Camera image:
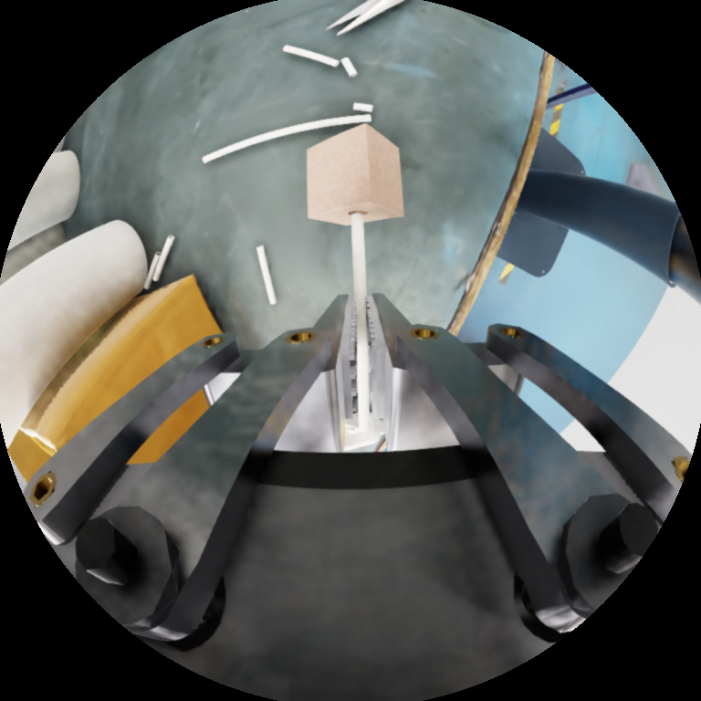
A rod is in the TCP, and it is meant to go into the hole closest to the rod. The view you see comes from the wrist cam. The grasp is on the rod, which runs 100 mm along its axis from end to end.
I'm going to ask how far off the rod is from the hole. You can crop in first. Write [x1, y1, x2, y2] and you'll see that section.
[310, 190, 410, 290]
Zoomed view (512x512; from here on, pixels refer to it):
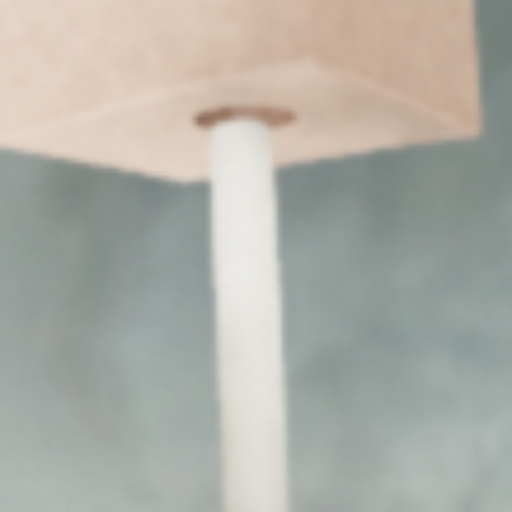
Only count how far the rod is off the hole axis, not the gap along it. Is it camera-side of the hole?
Yes.
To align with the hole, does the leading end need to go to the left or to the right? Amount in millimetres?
right, 0.5 mm
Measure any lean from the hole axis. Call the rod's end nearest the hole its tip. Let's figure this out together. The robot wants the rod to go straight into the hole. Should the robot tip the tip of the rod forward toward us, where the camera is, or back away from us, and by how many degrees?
Forward toward us, 5 degrees.
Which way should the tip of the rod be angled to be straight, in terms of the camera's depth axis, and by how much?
Toward the camera, 5°
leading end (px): (239, 130)
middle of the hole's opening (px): (244, 119)
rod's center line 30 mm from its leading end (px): (254, 462)
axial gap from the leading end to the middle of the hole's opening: 2.6 mm
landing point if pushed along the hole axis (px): (238, 102)
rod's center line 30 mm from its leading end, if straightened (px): (252, 463)
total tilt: 5°
